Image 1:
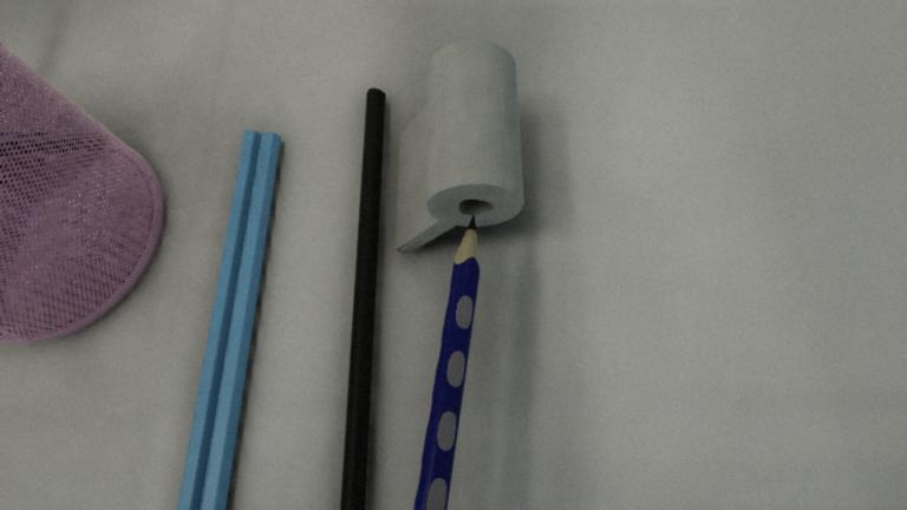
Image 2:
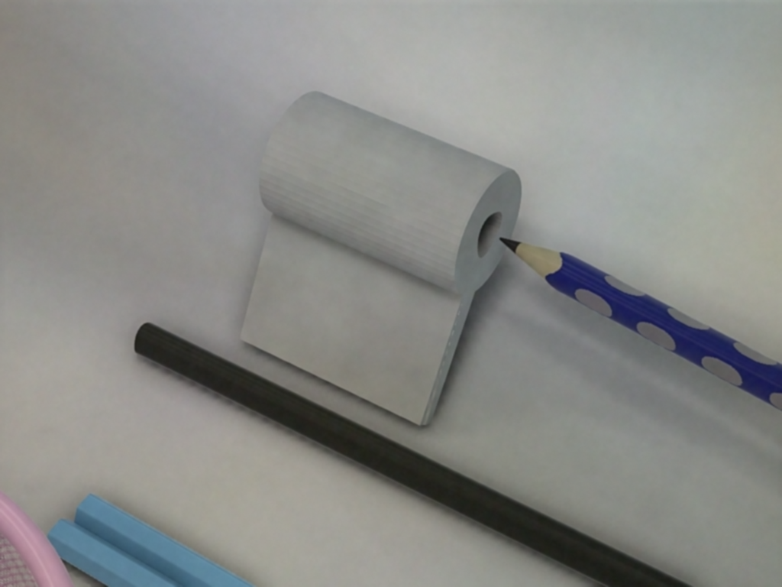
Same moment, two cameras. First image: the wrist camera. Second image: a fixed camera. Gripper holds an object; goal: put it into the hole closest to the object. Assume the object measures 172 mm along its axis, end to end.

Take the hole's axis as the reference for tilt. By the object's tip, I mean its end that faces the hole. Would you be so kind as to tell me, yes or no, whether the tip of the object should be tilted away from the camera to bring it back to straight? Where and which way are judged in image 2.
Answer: No
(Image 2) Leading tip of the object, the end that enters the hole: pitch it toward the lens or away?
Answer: Toward the lens
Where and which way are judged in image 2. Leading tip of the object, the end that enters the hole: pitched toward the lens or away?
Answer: Away
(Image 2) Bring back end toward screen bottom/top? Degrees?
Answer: Toward screen top, 4°
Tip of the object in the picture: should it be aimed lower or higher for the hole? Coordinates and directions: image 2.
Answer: lower
